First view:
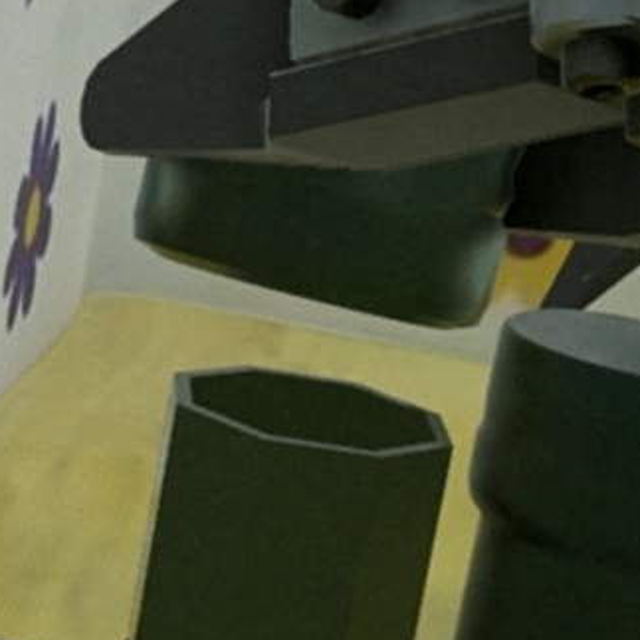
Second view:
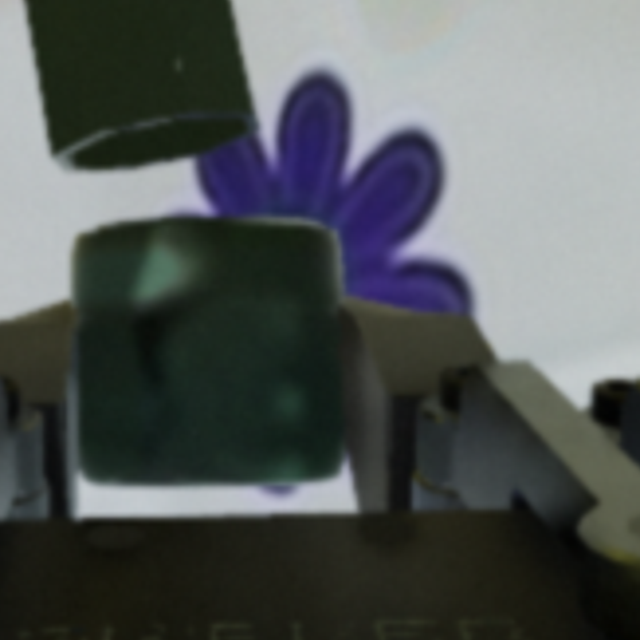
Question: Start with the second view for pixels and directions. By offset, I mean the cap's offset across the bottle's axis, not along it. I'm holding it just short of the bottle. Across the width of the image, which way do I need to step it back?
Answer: To the left.
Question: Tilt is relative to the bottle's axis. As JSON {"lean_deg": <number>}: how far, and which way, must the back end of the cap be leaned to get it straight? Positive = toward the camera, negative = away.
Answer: {"lean_deg": 4.1}
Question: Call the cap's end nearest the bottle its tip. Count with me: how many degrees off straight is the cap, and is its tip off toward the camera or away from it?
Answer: 4.1 degrees, toward the camera.
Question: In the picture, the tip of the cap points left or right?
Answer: right
